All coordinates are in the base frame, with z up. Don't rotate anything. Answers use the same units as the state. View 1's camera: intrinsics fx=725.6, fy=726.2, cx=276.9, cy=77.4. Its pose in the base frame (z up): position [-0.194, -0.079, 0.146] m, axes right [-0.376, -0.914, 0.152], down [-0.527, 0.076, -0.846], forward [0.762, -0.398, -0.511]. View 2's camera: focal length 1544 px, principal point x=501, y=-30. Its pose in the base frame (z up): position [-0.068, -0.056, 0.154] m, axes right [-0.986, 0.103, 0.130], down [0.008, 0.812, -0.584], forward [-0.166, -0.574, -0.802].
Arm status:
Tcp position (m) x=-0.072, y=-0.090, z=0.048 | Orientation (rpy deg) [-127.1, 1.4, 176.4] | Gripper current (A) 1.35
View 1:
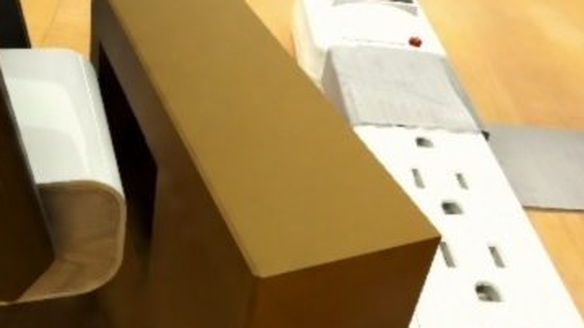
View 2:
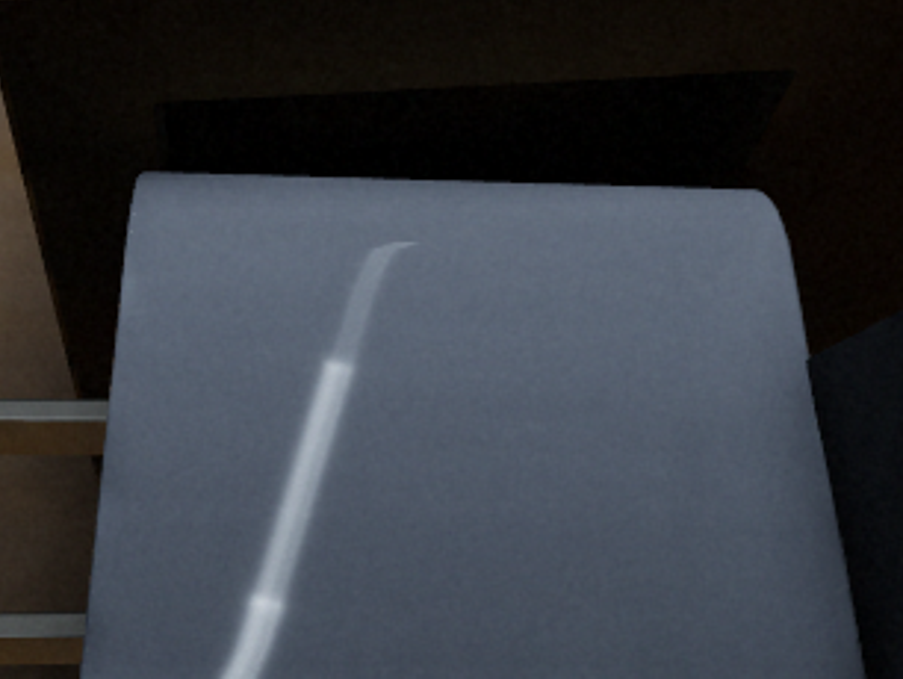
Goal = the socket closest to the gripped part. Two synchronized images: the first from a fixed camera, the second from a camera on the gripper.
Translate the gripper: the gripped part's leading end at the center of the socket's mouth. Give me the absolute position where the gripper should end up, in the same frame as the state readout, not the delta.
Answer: x=-0.074, y=-0.092, z=0.050

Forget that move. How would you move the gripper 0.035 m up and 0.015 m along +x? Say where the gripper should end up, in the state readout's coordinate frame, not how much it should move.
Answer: x=-0.057, y=-0.090, z=0.083
